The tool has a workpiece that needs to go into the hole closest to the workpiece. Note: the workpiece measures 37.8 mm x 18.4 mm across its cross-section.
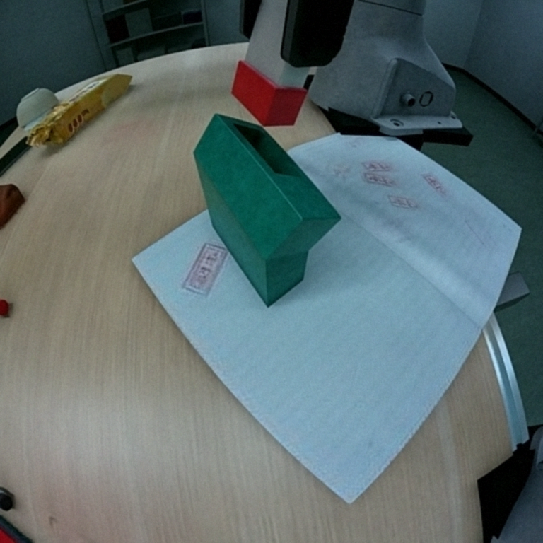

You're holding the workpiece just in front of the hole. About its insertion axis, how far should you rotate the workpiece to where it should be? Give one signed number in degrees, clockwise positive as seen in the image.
-5°
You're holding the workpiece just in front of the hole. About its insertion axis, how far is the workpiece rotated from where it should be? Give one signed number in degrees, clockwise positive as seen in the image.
+5°
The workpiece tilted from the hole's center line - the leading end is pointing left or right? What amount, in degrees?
Right, 16 degrees
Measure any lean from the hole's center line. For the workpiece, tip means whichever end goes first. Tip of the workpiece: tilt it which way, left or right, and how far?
16° to the left
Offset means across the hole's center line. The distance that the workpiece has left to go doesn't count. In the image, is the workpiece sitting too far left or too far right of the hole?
Left
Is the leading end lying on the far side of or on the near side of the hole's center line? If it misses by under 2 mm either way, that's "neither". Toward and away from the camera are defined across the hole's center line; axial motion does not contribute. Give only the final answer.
Far side
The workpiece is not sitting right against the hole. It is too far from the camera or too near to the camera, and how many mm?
Too far from the camera, by 7.8 mm.
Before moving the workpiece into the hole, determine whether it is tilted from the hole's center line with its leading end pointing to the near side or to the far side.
Far side
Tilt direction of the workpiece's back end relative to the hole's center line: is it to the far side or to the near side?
Near side
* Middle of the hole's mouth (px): [267, 148]
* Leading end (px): [260, 108]
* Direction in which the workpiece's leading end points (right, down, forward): [-0.27, 0.50, 0.82]
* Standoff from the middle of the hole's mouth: 14.8 mm
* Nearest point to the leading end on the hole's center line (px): [283, 127]
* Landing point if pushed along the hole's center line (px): [245, 130]
